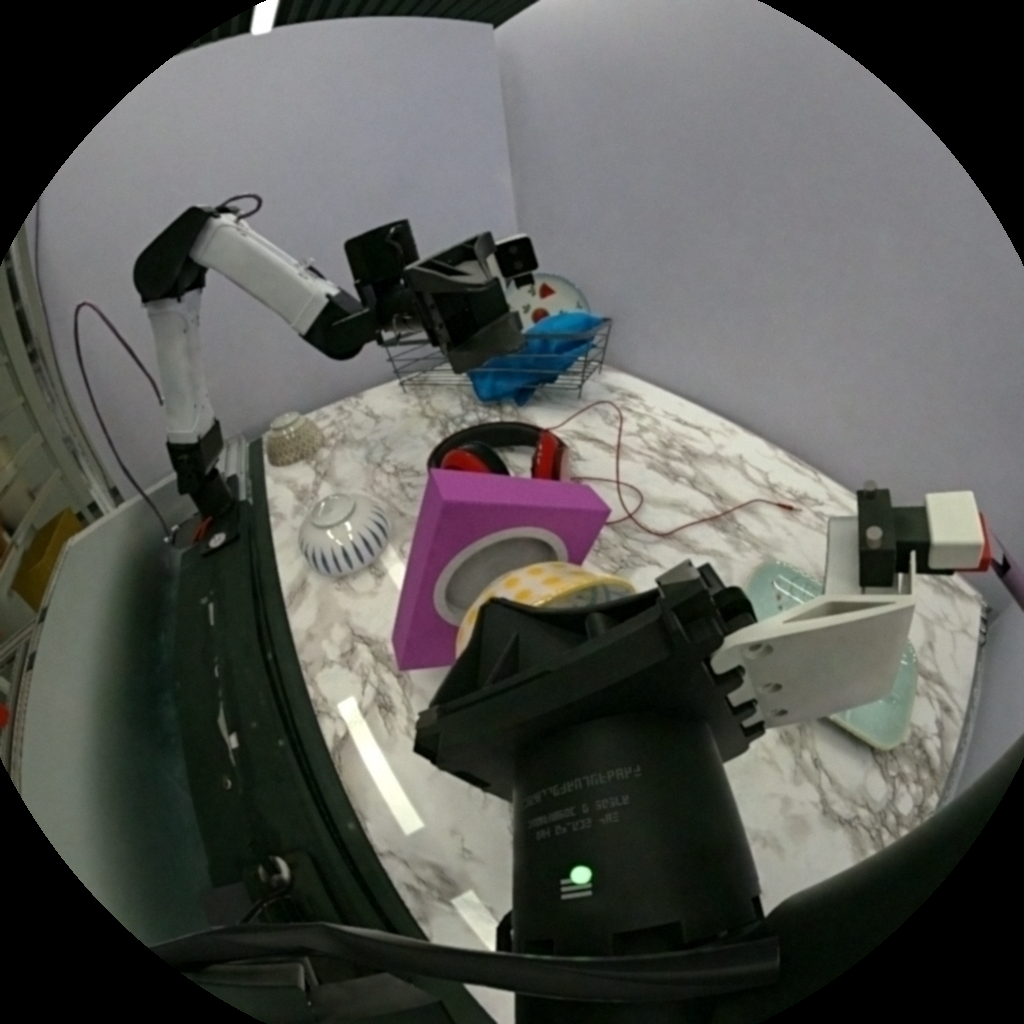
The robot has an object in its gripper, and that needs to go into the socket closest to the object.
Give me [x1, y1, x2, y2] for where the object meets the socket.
[400, 480, 620, 700]
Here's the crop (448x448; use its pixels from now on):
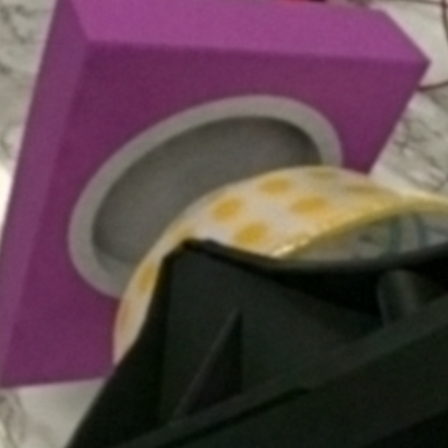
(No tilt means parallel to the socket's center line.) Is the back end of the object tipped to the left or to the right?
right
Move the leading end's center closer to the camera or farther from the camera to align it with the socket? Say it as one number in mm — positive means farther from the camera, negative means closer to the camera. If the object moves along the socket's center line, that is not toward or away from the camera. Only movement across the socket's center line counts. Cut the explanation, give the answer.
-12.7
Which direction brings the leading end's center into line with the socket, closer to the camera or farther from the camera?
Closer
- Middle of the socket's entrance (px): [211, 211]
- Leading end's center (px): [226, 241]
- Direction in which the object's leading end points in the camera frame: [-0.46, -0.54, 0.70]
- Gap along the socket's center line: 4.2 mm
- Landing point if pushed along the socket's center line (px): [222, 231]
